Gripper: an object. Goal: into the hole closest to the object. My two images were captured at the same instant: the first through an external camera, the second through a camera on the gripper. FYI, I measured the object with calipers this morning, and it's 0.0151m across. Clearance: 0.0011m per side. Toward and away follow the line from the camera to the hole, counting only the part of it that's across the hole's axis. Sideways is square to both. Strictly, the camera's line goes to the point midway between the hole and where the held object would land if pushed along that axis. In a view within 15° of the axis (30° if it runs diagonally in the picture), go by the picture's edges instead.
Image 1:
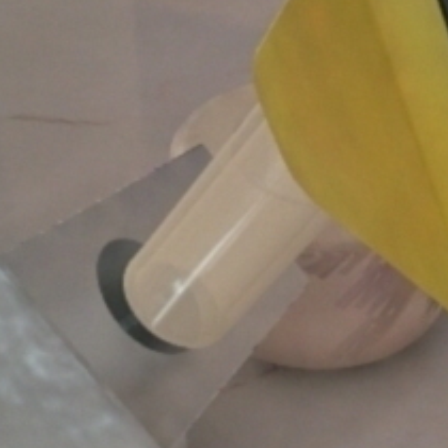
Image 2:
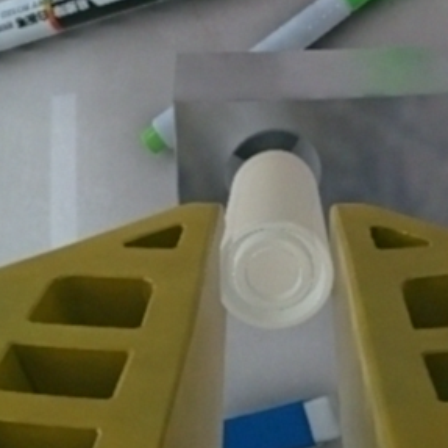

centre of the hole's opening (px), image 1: (151, 296)
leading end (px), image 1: (176, 300)
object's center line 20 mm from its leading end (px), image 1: (262, 201)
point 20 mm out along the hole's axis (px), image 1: (262, 215)
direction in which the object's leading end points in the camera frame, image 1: [-0.62, 0.60, 0.50]
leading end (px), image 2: (274, 192)
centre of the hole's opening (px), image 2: (273, 173)
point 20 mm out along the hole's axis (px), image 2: (287, 226)
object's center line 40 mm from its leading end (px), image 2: (273, 273)
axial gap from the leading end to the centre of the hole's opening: 2.8 mm
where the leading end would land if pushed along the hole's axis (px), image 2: (273, 185)
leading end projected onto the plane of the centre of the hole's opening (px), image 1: (162, 310)

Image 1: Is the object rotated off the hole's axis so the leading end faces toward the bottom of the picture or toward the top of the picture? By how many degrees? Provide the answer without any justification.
down, 10°

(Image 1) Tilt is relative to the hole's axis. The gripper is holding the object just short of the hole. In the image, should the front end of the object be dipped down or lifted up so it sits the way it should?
up

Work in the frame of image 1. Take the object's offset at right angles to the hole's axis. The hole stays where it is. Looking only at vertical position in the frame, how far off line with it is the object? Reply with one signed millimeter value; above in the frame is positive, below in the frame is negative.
-2.4 mm

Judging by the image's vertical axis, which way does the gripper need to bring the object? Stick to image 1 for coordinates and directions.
Up

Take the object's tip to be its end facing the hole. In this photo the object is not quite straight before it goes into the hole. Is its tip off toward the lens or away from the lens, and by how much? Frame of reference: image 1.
Away from the lens, 7°

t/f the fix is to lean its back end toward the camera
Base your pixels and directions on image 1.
false
